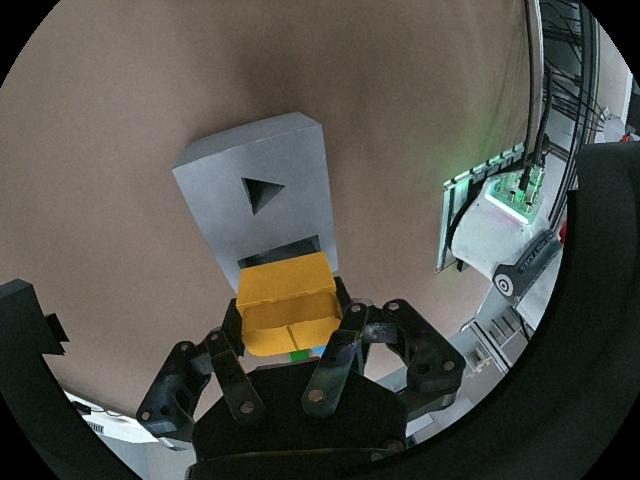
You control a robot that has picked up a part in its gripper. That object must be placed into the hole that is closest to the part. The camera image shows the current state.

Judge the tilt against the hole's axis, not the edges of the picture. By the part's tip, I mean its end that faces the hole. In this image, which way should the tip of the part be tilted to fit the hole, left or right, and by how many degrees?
Left, 9 degrees
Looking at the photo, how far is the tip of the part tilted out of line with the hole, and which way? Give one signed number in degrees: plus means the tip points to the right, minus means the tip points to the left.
9°
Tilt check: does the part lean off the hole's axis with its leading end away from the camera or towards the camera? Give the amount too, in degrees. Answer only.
away, 9°
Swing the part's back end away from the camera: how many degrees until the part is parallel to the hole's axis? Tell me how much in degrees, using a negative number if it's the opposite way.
+9
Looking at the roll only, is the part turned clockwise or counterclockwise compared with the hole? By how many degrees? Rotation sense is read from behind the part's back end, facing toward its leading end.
0°
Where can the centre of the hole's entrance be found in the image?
(282, 262)
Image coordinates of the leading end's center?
(286, 276)
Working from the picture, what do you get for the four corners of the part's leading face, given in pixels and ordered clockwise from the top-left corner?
(240, 268), (324, 250), (330, 282), (254, 298)
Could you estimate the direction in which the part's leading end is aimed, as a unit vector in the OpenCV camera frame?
[-0.16, -0.52, 0.84]
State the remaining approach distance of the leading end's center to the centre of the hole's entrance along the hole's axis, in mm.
16 mm
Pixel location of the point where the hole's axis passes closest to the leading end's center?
(287, 276)
